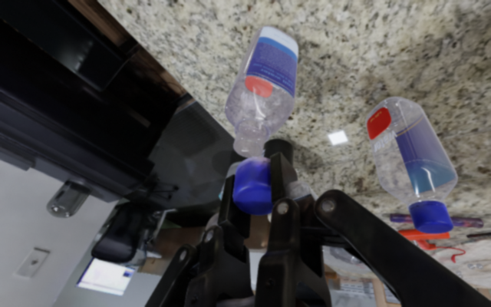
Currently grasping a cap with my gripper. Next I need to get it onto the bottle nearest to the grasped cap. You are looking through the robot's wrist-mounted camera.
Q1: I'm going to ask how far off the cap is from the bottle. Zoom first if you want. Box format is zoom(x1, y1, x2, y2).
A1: zoom(170, 70, 340, 240)
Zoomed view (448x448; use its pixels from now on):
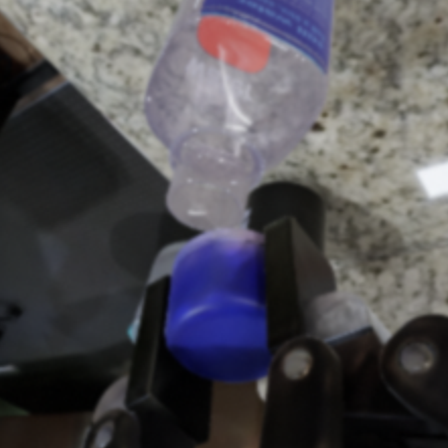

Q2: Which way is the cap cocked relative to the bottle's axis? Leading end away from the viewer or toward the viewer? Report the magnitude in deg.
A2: 14° away

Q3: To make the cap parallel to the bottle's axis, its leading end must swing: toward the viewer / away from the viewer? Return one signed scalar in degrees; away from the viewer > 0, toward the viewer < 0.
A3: -14

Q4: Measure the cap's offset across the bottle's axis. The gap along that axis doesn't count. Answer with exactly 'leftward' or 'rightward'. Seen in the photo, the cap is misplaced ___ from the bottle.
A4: rightward

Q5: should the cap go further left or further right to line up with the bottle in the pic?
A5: further left

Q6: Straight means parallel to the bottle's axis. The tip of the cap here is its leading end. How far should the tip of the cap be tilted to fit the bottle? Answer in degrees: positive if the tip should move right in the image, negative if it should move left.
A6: +6°

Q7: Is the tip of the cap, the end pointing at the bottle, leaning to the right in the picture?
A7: No

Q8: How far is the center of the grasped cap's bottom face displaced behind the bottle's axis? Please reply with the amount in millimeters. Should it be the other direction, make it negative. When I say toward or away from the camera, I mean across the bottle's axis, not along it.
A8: -15

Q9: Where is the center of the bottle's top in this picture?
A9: (205, 207)

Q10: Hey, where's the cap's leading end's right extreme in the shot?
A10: (292, 283)

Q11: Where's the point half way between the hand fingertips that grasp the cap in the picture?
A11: (233, 274)

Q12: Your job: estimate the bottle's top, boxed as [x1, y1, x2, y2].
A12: [166, 179, 244, 231]

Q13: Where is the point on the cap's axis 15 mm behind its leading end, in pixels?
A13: (231, 318)

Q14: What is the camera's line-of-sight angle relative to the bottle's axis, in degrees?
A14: 51

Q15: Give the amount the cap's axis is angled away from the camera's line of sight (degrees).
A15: 44

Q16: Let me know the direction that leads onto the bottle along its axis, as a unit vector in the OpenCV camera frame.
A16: [0.19, -0.77, 0.61]

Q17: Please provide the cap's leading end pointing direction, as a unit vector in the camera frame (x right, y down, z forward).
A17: [0.07, -0.61, 0.79]

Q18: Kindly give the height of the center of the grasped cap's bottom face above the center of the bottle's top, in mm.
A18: 32

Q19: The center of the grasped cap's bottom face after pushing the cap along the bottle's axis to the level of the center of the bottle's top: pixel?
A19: (249, 182)
